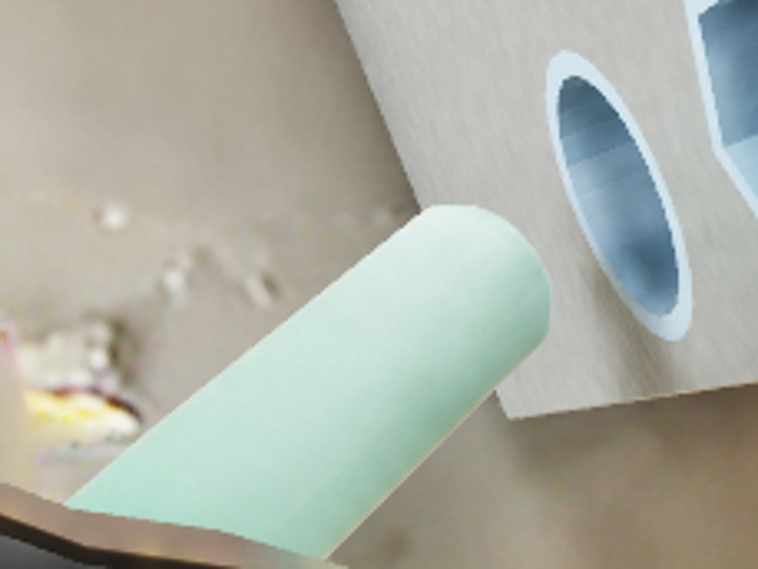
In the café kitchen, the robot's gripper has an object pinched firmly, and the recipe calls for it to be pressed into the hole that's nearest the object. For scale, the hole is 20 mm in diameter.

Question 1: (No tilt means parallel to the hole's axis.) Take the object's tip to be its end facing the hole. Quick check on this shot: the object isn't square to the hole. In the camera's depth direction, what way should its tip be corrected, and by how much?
Toward the camera, 14.9°
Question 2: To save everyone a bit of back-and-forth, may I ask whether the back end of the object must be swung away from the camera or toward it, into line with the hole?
Away
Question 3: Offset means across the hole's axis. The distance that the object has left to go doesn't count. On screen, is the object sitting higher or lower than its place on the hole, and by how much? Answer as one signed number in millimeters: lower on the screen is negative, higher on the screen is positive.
-1 mm
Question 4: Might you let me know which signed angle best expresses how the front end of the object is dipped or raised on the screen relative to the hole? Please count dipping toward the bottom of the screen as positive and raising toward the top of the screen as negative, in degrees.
-16.8°
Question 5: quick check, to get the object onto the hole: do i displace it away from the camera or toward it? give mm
toward the camera, 6 mm
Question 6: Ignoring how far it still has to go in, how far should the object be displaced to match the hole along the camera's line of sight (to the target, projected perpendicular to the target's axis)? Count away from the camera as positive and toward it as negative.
-6 mm
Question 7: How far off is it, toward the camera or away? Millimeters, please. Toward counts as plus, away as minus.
-6 mm
